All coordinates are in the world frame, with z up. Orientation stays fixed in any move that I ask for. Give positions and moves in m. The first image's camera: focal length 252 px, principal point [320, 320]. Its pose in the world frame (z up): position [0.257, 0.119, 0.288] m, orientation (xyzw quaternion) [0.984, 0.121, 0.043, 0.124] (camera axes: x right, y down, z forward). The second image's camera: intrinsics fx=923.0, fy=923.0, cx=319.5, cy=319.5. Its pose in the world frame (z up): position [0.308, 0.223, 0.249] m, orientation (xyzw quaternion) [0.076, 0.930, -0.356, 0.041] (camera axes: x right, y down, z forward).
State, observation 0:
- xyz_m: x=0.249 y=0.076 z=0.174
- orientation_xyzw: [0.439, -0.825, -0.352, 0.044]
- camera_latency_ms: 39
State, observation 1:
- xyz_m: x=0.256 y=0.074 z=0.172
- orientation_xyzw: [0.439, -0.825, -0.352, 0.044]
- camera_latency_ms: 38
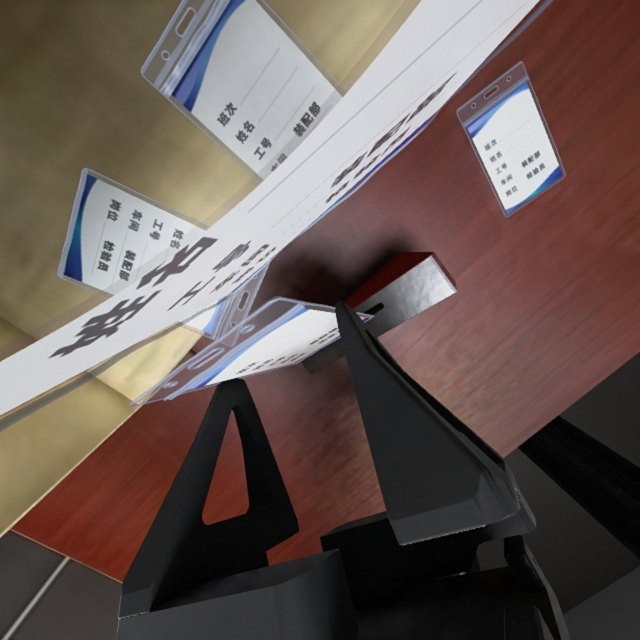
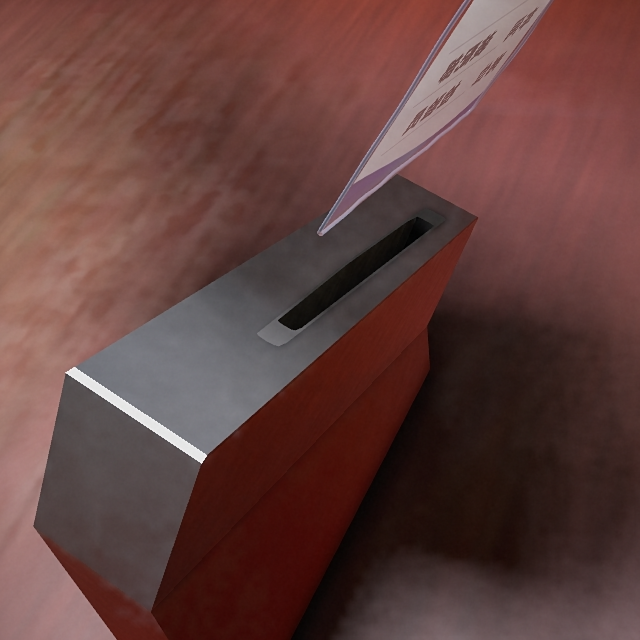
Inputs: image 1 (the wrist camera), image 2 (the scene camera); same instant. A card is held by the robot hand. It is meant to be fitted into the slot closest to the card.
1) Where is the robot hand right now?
x=0.256 y=0.074 z=0.172
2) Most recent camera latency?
38 ms
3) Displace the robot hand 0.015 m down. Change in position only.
x=0.000 y=0.000 z=-0.015
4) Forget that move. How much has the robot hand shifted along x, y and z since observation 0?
x=0.007 y=-0.002 z=-0.002
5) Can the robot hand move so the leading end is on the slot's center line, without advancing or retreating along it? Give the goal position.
x=0.255 y=0.074 z=0.172
